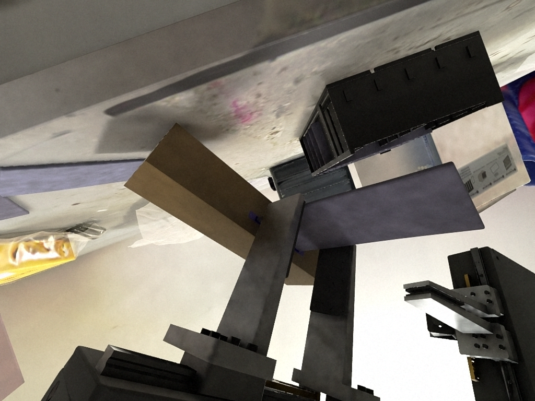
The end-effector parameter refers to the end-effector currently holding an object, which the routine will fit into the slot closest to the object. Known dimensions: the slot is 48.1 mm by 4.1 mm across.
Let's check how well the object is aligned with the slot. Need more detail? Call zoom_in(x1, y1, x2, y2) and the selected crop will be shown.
zoom_in(215, 81, 535, 401)
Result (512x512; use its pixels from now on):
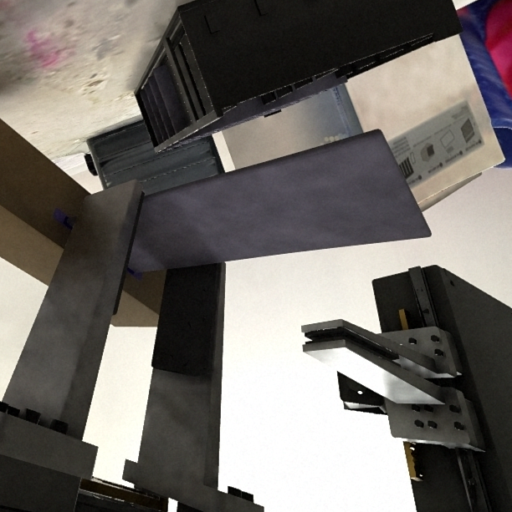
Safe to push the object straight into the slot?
Yes. It's lined up and straight, so slide it straight in.
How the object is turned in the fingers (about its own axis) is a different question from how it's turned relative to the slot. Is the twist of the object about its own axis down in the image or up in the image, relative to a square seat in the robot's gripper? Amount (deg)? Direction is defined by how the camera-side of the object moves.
0.7° down
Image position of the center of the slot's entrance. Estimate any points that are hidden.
x=101, y=247
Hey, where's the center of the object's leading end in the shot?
x=103, y=247
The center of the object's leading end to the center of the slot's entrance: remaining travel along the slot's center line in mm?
0.8 mm
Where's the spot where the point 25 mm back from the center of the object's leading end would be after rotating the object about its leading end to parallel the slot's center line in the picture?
x=147, y=237
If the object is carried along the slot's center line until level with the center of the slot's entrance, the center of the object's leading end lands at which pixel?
x=101, y=247
